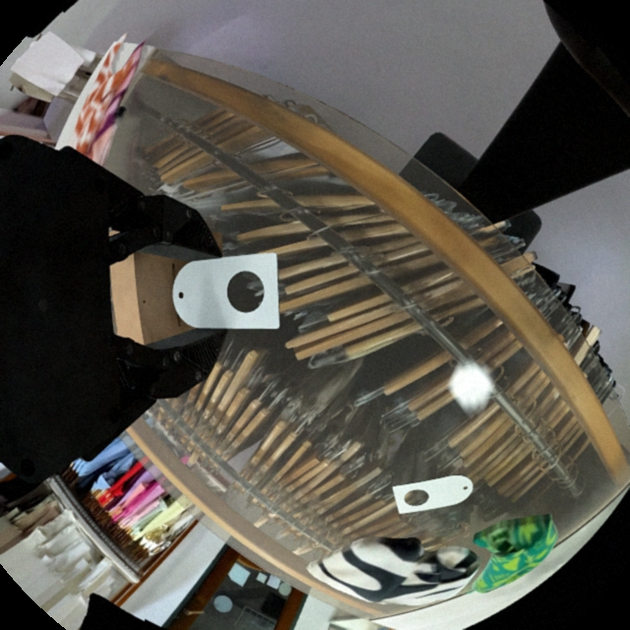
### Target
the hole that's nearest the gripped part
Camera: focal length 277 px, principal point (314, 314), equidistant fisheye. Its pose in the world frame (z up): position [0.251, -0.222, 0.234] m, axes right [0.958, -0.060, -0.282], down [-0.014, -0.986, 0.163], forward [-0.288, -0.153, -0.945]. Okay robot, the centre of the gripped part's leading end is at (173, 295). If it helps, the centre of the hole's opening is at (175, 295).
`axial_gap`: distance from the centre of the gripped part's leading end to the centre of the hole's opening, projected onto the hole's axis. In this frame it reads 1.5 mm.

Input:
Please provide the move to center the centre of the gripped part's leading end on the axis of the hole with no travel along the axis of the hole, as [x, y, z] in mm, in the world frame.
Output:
[0.0, -0.4, -4.5]

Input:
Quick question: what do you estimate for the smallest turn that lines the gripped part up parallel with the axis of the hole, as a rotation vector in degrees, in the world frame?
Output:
[0, -5, 1]

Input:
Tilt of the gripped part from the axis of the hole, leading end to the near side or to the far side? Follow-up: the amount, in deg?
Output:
Near side, 5 degrees

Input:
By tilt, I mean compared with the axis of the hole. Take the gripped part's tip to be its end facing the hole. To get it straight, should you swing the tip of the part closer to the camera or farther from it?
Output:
farther

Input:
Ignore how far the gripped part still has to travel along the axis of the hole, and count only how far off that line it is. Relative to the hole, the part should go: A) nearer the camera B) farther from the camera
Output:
B
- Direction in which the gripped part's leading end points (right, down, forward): [-0.98, 0.01, 0.20]

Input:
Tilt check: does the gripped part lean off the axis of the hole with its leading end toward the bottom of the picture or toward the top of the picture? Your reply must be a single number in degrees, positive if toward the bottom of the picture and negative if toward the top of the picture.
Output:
-1

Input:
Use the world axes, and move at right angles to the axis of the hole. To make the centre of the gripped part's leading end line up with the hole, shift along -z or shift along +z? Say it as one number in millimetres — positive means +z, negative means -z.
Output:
-4.5
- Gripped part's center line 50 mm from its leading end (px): (226, 292)
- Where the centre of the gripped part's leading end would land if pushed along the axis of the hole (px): (172, 295)
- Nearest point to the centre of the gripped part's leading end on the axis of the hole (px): (177, 295)
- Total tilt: 5 degrees
